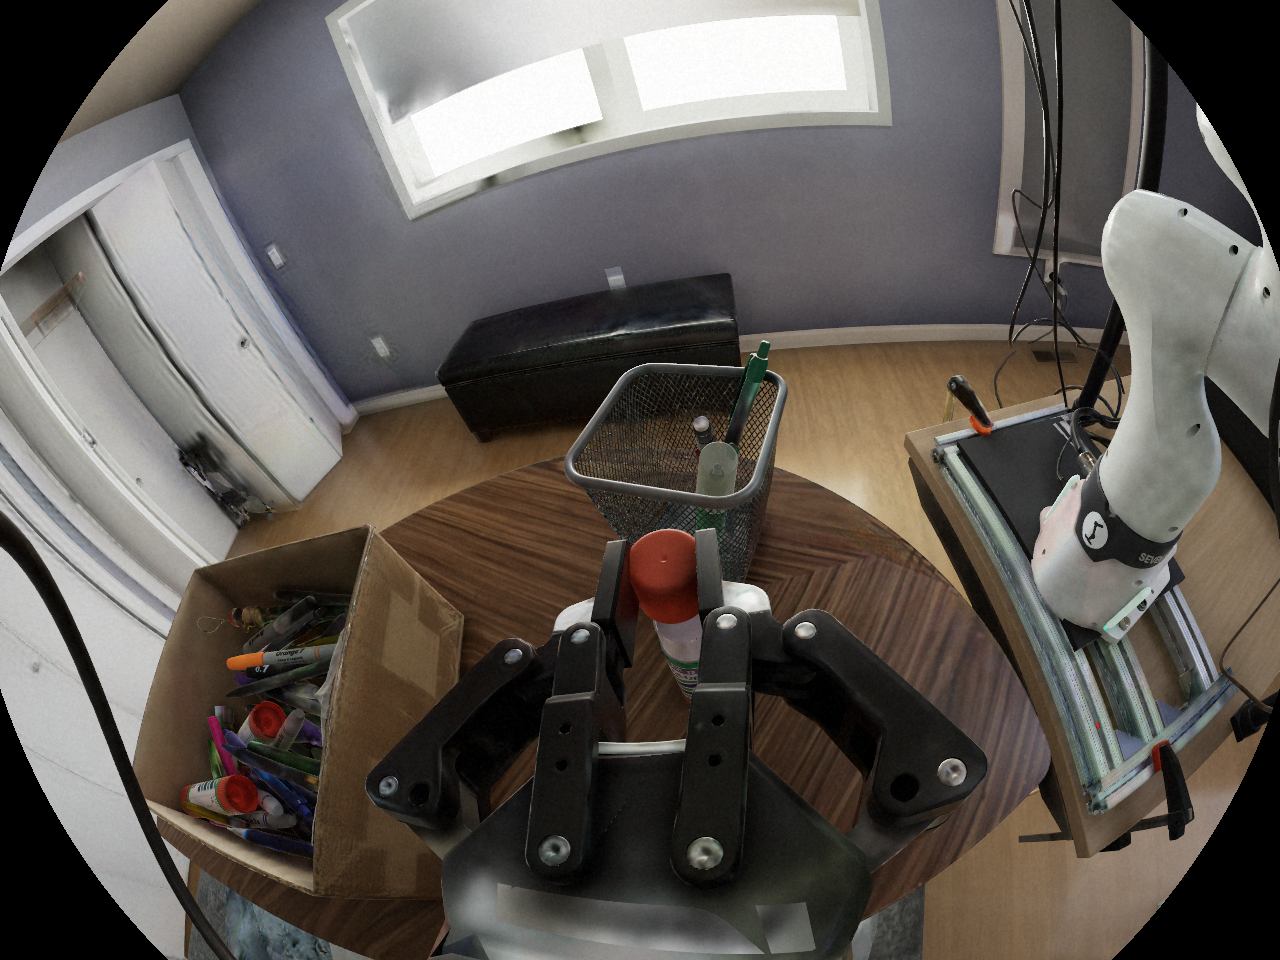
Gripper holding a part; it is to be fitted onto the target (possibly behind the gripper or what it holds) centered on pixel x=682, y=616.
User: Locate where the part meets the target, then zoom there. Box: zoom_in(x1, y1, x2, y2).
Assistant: zoom_in(610, 530, 740, 660)
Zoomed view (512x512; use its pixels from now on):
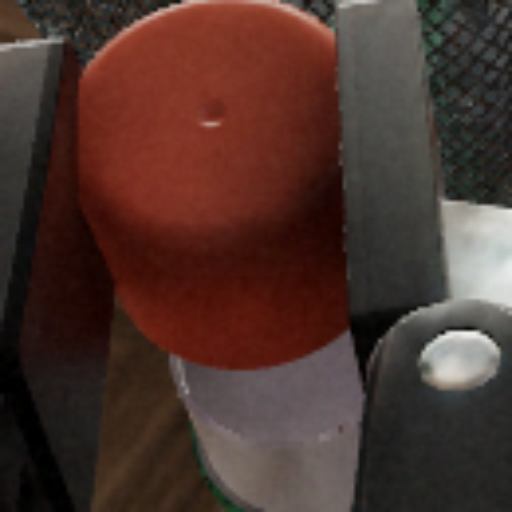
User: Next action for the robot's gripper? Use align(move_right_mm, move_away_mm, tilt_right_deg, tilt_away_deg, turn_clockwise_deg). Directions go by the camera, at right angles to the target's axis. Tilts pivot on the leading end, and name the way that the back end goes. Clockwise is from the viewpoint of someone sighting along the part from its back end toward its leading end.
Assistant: align(0.2, -2.9, 0, -1, 0)
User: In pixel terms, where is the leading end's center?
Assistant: (252, 242)
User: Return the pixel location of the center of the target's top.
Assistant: (286, 339)
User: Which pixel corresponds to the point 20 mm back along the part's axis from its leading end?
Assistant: (214, 123)
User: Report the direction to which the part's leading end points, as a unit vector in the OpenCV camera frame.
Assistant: [0.21, 0.68, 0.70]
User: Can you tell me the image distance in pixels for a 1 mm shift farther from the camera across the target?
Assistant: 9.1
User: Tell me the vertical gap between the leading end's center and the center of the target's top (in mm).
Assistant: 15.3 mm
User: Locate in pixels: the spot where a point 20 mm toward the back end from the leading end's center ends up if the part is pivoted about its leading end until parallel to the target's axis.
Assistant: (213, 126)
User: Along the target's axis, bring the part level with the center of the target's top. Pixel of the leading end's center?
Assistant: (276, 316)
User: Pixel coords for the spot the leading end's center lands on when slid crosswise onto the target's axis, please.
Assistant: (262, 267)
